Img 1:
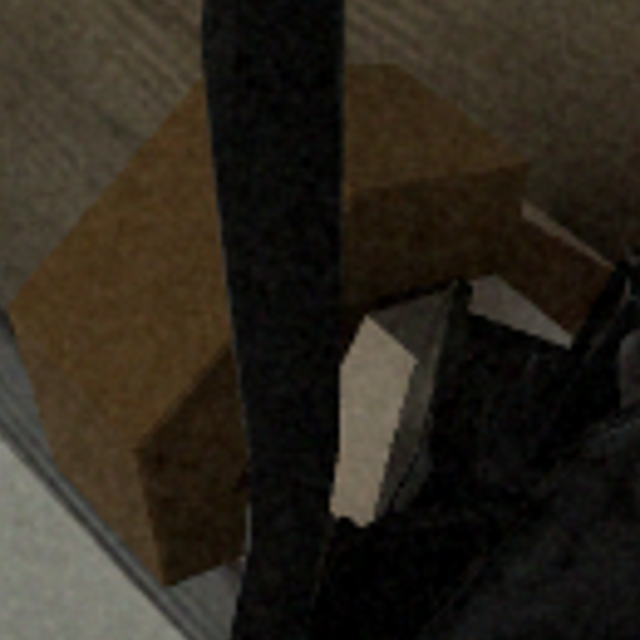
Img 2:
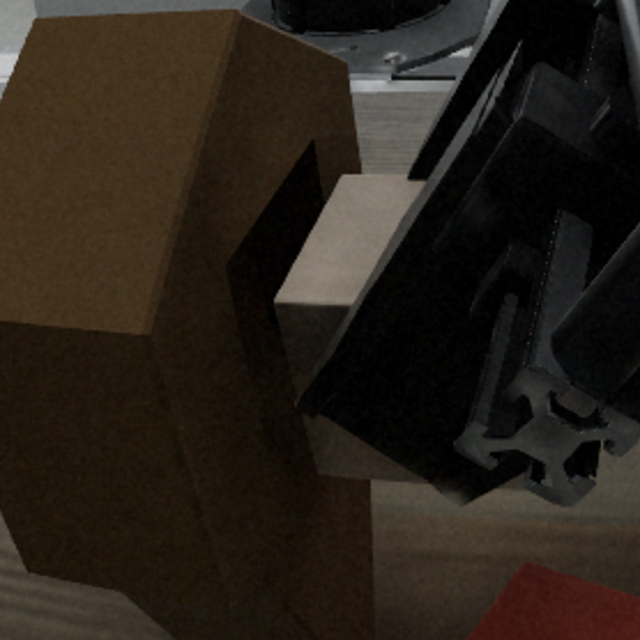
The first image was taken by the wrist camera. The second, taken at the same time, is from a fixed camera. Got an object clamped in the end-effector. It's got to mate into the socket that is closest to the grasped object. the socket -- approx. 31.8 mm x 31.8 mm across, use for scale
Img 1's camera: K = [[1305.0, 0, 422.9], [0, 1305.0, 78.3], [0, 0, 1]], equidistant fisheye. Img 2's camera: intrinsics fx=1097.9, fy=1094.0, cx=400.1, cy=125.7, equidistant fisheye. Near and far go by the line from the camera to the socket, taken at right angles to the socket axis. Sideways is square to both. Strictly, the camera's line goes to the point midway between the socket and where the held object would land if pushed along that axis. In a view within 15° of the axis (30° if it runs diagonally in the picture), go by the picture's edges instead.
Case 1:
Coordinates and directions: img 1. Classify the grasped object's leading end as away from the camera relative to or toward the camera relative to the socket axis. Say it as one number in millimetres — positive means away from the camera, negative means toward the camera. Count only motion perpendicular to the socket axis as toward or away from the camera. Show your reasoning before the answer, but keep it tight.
Img 1: leading end at (394, 371), socket at (349, 383)
Img 2: leading end at (329, 322), socket at (293, 305)
Let g be the gap along the axis, d the offset away from img 1's camera, and s the offset downward in img 1
s ≈ -5.4 mm
In img 1 it looks 3.5 mm out along the axis: 0.92 g + 0.39 d + 0.01 s = 3.5
In img 2 it looks 2.0 mm across the axis (down is positive): 1.0 d + 0.02 s = 2.0
Solving: g = 3.0 mm, d = 2.1 mm
So: 2.1

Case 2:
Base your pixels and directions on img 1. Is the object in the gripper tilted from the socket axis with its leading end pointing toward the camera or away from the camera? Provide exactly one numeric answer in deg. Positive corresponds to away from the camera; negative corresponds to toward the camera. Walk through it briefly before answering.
If it were straight, the object would be seen about 68° from end-on
It's seen about 68° from end-on
Its tail end leans 68 - 68 = 0°
So: 0
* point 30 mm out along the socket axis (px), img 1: (508, 524)
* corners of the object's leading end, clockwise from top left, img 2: (341, 173), (373, 338), (316, 476), (271, 301)
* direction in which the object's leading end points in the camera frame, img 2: [-0.96, 0.01, 0.27]
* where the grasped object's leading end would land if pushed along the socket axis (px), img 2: (307, 321)
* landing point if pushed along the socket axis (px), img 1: (379, 358)
